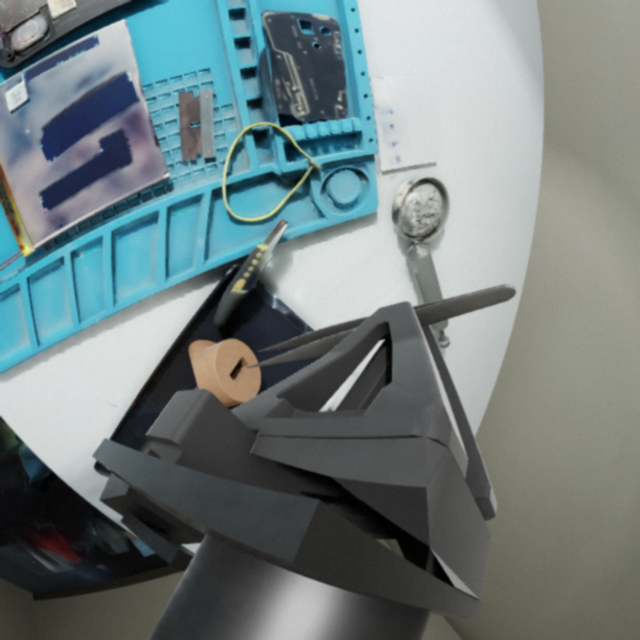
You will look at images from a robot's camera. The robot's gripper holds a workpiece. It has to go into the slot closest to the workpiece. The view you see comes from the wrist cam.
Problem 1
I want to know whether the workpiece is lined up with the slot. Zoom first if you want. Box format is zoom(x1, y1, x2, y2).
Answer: zoom(180, 280, 330, 430)
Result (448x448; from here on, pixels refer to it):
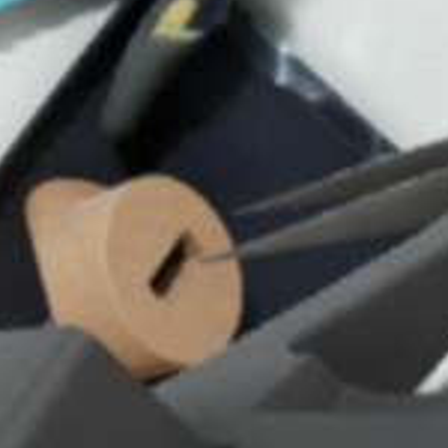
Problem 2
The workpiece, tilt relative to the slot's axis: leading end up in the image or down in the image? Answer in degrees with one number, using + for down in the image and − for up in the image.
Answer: -4
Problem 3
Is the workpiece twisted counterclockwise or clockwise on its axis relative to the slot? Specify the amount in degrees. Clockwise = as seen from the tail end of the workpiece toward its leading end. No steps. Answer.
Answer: counterclockwise, 3 deg
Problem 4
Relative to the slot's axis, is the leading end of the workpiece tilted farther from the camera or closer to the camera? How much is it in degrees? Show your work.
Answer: Leading end at (215, 237)
50 mm back along its center line: (432, 182)
If it were straight, that would be at (445, 154)
The difference has a component of 18.7 px closer to the camera
At about 2.76 px/mm, that's 18.7 / 2.76 = 6.8 mm
Its tail end leans asin(6.8 / 50) = 8° that way, so its leading end points farther from the camera
Final answer: farther, 8 deg
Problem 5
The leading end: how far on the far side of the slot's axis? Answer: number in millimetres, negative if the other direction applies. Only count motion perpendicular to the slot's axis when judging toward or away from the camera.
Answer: -8.3
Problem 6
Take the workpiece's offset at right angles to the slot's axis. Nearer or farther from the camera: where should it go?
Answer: farther
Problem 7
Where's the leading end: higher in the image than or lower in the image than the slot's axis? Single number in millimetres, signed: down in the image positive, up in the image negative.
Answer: -3.2
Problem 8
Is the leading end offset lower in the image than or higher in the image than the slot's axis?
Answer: higher
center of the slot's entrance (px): (177, 268)
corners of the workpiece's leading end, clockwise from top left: (230, 212), (233, 215), (199, 264), (196, 261)
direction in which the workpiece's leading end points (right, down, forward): [-0.80, 0.24, 0.56]
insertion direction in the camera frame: [-0.84, 0.33, 0.43]
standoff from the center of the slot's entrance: 18.9 mm
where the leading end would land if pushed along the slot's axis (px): (146, 262)
